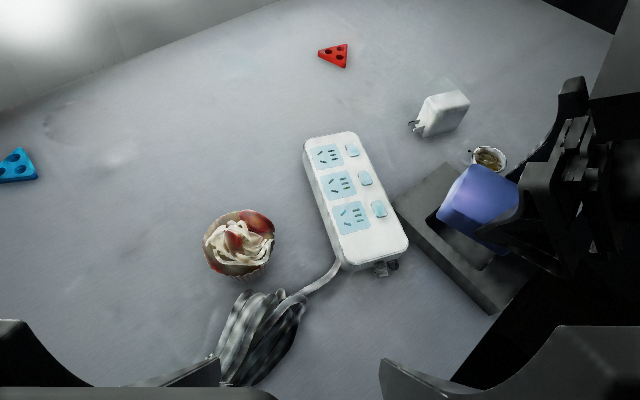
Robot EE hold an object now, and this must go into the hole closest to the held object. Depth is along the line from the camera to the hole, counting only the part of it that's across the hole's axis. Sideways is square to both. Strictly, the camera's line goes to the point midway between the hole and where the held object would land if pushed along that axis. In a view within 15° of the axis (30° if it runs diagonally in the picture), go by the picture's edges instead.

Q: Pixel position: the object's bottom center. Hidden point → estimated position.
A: (478, 215)

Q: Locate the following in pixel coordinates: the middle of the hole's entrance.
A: (467, 229)

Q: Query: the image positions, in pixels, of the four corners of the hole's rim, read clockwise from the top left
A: (422, 220), (456, 192), (512, 239), (479, 273)

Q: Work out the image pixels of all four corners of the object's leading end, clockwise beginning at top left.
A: (456, 177), (522, 214), (503, 258), (433, 217)

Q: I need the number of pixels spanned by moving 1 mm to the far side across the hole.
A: 0.8

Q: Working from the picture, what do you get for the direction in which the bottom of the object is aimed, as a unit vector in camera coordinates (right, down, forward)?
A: [-0.03, 0.43, 0.90]

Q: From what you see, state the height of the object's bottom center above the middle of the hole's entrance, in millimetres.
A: 23.3 mm

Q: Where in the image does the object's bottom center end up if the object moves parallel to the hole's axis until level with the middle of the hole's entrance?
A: (468, 225)

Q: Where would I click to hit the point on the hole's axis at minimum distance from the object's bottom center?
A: (477, 219)

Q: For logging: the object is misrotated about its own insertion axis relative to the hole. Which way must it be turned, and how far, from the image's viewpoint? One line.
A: clockwise 16.0 degrees

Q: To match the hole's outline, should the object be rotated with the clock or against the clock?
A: with

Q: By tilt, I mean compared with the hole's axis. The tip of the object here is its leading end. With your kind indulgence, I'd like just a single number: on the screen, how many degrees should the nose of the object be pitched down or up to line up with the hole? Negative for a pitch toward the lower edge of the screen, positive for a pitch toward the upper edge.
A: -3.6°

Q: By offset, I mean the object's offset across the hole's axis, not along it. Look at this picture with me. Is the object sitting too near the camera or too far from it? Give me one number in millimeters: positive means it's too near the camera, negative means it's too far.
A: -5.2 mm

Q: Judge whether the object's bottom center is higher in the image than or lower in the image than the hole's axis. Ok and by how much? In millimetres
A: higher, 2.1 mm

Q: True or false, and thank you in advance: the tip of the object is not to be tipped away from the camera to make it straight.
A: True

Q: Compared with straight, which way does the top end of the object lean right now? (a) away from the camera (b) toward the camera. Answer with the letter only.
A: b
